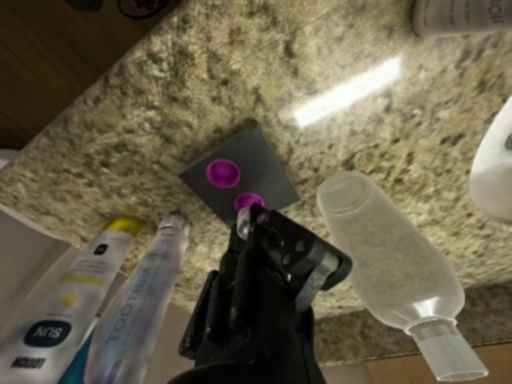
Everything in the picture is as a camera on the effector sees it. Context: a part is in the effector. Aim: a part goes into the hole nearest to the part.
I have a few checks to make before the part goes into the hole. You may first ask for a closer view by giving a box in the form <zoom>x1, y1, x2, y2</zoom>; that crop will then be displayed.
<zoom>220, 160, 320, 260</zoom>
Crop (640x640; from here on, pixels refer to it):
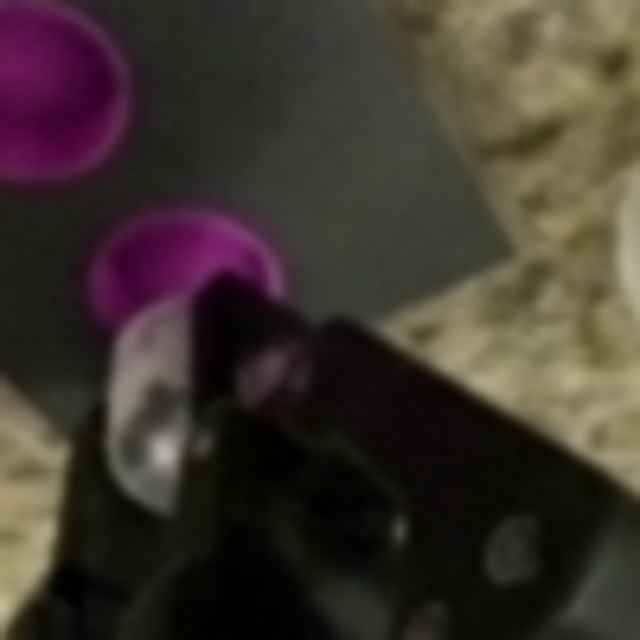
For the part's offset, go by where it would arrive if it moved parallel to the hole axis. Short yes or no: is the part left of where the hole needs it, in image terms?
No
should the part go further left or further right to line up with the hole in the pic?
further left
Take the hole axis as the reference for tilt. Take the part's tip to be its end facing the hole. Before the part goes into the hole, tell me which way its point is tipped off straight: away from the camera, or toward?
Away
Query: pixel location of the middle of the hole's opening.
(184,288)
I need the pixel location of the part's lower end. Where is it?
(200,365)
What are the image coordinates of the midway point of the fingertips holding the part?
(192,373)
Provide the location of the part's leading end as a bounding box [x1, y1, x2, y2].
[113, 294, 286, 431]
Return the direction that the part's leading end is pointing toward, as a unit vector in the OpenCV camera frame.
[-0.04, -0.50, 0.86]
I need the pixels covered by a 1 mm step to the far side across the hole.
4.4
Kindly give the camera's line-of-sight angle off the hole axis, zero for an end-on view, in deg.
40
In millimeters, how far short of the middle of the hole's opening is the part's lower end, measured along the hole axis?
16.3 mm
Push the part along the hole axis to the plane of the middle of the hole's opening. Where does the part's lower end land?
(203,301)
